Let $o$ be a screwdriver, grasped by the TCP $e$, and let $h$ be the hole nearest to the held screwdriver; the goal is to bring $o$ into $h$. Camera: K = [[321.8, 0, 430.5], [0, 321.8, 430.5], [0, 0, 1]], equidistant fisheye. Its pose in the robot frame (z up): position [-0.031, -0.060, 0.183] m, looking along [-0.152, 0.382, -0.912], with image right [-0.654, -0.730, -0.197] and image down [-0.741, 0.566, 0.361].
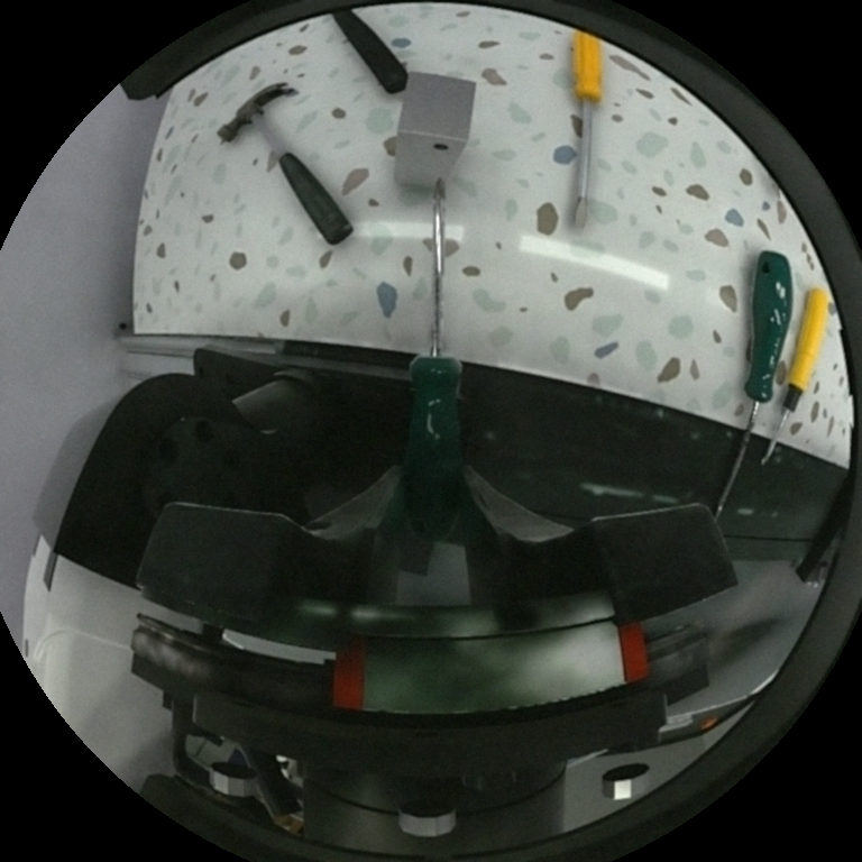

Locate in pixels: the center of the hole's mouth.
(440, 146)
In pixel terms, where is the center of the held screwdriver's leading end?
(440, 177)
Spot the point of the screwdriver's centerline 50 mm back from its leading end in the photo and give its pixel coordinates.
(437, 296)
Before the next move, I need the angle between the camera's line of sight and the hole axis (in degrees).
62.5°
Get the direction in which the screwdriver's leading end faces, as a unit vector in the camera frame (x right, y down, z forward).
[0.02, -0.93, -0.37]
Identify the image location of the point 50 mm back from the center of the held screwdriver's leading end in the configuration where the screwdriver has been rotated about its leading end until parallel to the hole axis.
(424, 295)
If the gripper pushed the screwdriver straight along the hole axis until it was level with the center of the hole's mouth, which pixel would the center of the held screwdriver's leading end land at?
(445, 143)
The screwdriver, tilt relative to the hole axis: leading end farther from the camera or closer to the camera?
Farther
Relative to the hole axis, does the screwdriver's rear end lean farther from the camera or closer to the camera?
Closer
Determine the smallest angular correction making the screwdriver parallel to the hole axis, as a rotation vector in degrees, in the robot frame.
[0, 0, -6]
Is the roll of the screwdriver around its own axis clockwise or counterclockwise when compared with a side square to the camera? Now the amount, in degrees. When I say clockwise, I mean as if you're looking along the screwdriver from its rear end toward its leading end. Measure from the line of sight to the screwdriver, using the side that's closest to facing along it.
Can't tell exactly from this view: probably between 43.0° clockwise and 0.0°. I'd look again from closer, or from another side.
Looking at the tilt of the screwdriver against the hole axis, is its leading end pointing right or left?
Left
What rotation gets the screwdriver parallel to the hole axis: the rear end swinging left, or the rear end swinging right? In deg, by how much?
Left, 5.9°
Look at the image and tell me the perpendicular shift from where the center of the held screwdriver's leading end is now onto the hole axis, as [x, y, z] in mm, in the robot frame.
[1.8, 1.5, -3.6]
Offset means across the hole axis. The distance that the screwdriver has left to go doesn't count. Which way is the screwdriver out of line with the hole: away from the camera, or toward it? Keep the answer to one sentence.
It is out of line toward the camera.
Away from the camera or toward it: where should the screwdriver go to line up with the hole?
Away from it
